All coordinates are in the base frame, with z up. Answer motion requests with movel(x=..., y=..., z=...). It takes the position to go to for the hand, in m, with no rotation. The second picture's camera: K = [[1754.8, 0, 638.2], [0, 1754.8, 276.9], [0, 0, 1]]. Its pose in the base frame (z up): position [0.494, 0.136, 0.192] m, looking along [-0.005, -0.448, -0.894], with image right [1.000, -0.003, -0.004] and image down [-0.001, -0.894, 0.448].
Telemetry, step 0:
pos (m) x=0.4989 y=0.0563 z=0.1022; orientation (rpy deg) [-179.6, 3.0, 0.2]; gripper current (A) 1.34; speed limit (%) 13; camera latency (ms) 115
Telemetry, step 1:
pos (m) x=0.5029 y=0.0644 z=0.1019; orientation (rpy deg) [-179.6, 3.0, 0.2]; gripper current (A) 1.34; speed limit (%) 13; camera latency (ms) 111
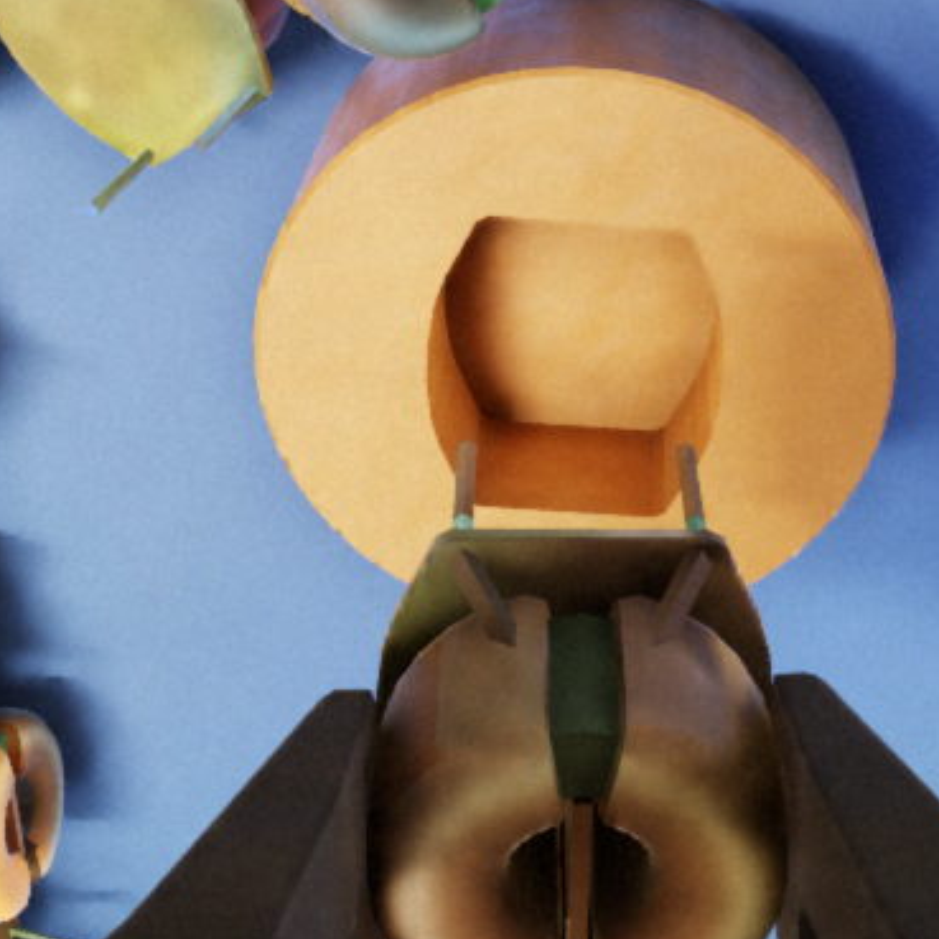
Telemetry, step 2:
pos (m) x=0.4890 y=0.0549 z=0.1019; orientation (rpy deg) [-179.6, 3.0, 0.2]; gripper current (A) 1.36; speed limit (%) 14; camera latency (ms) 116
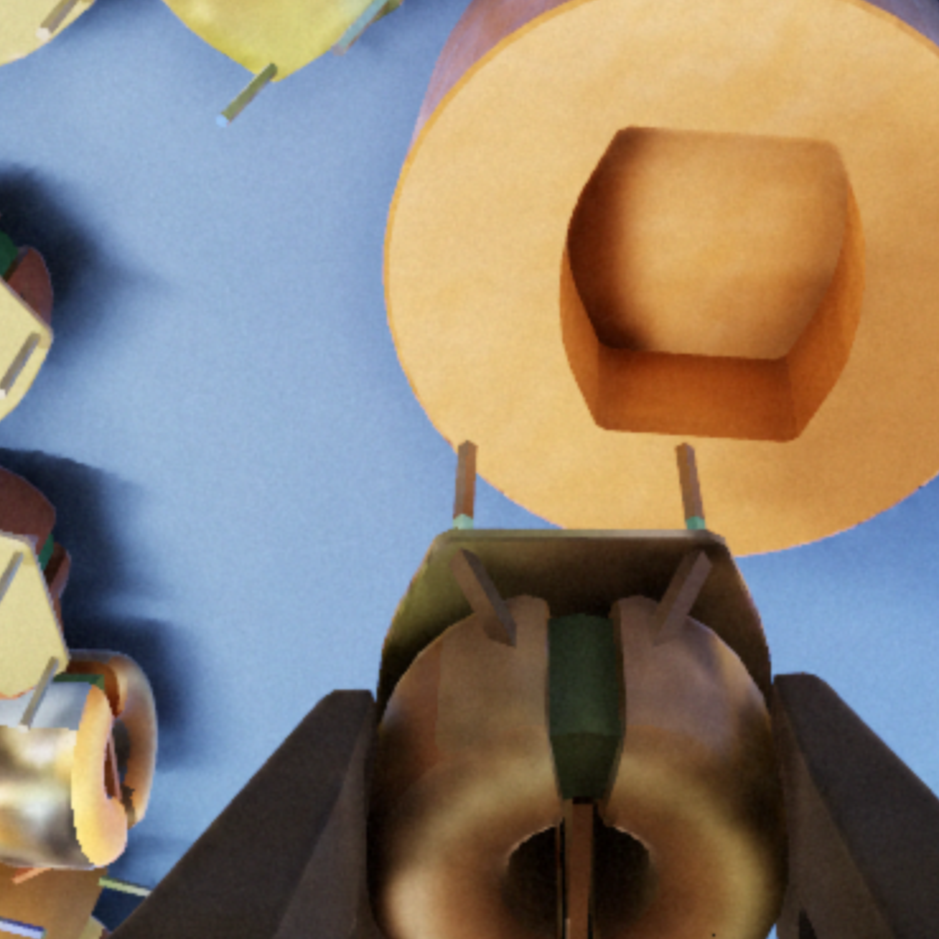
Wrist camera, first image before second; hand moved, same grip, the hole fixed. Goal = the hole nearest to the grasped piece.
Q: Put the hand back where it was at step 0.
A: movel(x=0.4989, y=0.0563, z=0.1022)
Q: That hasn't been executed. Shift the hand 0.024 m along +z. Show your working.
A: Now at x=0.4890 y=0.0549 z=0.1019
Move by x=0.0000 y=0.0000 z=0.0240
x: 0.4890 + 0.0000 = 0.4890
y: 0.0549 + 0.0000 = 0.0549
z: 0.1019 + 0.0240 = 0.1259
So: movel(x=0.4890, y=0.0549, z=0.1259)
